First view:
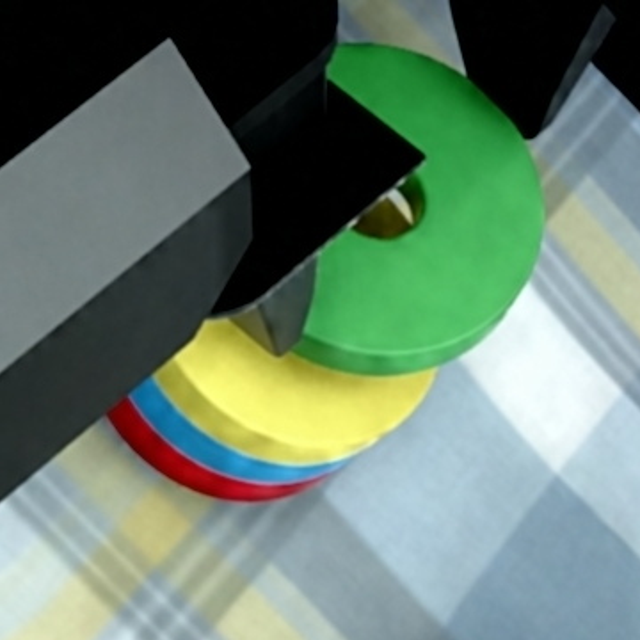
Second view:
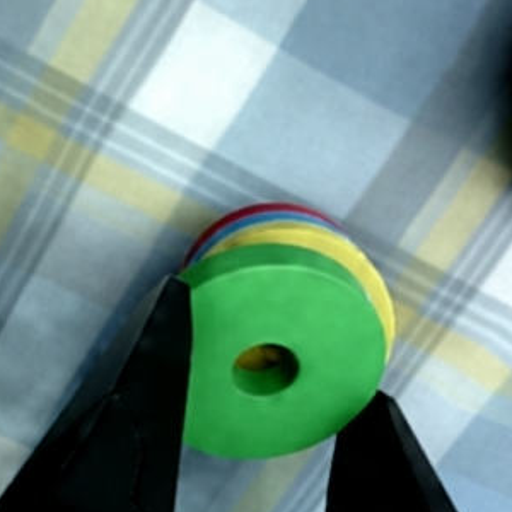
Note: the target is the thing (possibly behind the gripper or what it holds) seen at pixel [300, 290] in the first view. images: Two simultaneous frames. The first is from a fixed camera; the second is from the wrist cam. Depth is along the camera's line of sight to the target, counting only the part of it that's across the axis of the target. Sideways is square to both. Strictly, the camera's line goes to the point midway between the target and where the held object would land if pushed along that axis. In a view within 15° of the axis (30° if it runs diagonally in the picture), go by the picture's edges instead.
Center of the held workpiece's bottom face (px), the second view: (258, 344)
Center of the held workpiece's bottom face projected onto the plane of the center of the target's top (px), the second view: (253, 321)
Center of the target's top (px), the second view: (285, 335)
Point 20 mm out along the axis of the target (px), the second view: (299, 379)
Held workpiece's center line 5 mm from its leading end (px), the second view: (262, 361)
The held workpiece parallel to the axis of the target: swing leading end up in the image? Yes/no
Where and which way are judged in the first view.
Yes
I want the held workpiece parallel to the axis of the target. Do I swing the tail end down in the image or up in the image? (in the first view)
Down
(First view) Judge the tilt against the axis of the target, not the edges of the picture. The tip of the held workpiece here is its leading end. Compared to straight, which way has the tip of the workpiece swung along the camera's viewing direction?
Away from the camera
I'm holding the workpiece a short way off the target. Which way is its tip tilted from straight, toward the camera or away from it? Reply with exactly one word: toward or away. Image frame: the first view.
away
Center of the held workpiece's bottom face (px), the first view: (366, 220)
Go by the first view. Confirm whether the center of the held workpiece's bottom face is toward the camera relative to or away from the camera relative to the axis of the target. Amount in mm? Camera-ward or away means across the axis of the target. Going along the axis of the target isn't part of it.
Away, 7.2 mm
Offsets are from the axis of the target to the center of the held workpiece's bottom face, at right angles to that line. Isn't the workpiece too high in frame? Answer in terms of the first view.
Yes
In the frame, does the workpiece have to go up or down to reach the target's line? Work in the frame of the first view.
It has to go down in the frame.
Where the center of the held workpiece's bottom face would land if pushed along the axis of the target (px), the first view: (328, 255)
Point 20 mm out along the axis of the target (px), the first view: (368, 230)
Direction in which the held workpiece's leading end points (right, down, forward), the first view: [-0.21, 0.31, 0.93]
